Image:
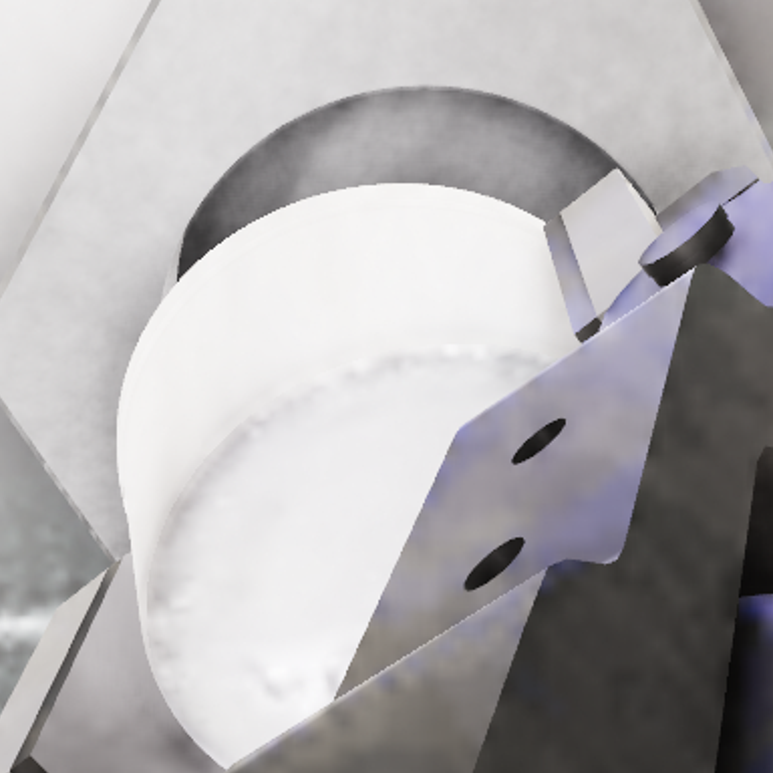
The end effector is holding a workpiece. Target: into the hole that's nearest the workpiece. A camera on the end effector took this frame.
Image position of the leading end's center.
[390, 433]

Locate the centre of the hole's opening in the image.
[430, 357]

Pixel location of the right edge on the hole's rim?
[697, 352]

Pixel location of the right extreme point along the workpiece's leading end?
[649, 409]

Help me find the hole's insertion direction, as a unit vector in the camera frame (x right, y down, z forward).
[-0.10, -0.37, 0.92]

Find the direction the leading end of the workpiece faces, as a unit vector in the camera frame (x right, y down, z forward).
[-0.23, -0.52, 0.82]

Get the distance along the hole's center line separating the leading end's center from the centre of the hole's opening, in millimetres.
5 mm

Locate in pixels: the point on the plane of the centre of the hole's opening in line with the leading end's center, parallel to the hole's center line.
[390, 411]

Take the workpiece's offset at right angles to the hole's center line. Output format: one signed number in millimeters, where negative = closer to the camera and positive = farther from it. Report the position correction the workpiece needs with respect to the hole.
-4

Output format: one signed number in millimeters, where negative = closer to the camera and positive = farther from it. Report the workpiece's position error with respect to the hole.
4

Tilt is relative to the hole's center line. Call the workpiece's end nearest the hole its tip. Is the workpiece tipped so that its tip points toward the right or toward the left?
Its tip points toward the left.

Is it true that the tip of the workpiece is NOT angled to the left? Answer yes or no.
no

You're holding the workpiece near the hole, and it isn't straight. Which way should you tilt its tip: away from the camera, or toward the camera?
away

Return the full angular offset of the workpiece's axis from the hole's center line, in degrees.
12.7 degrees

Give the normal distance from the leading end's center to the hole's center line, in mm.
5 mm
